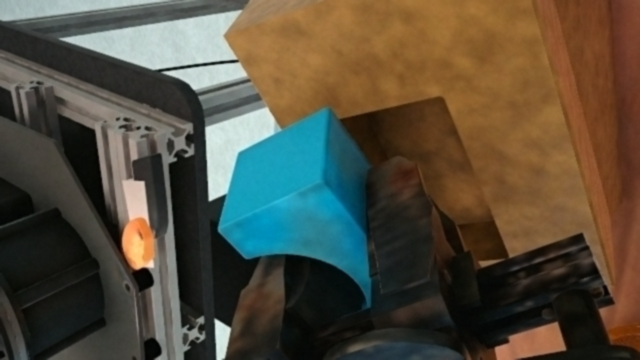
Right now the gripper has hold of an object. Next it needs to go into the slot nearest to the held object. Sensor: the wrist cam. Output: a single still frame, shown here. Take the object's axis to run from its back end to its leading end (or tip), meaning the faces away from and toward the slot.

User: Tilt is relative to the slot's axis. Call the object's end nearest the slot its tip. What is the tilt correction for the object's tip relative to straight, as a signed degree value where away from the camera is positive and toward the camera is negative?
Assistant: -7°
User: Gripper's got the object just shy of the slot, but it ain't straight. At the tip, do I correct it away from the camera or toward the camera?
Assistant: Toward
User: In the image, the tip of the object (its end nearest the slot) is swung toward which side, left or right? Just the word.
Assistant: left
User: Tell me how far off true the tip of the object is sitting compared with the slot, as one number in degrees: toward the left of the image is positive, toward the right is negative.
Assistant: 12°
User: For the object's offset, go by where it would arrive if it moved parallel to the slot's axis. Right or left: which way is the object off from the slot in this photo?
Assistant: It's off to the left.
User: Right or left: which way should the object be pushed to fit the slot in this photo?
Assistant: It should be pushed to the right.
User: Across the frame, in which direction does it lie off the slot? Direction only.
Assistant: left
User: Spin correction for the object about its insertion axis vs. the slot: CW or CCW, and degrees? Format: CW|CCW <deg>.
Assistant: CW 6
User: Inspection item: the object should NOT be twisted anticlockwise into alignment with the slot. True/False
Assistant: True
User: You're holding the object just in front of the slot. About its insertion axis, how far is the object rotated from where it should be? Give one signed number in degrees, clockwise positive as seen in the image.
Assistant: -6°
